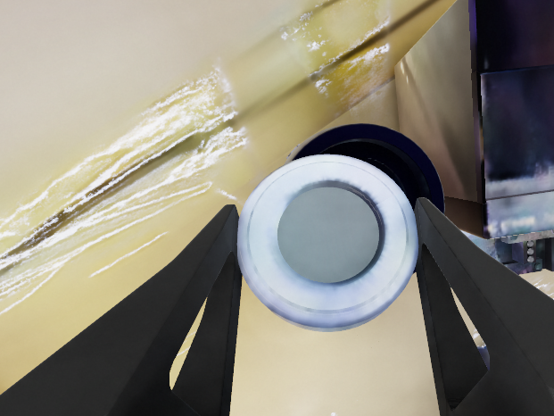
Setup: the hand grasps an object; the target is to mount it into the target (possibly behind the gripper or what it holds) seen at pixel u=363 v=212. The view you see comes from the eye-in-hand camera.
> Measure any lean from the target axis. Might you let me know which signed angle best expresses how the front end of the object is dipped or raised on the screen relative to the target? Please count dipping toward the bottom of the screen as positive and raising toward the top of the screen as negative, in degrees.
+30°
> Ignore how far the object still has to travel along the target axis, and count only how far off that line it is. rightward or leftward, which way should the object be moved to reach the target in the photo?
rightward
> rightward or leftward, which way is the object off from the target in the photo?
leftward
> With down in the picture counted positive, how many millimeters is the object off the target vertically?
8.7 mm
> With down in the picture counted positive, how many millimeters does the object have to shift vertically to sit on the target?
-8.7 mm
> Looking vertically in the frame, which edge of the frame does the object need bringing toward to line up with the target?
The top edge
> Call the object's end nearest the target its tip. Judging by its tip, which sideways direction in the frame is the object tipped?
Right
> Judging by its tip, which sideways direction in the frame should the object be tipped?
Left
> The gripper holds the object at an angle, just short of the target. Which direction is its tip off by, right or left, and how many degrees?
Right, 4 degrees
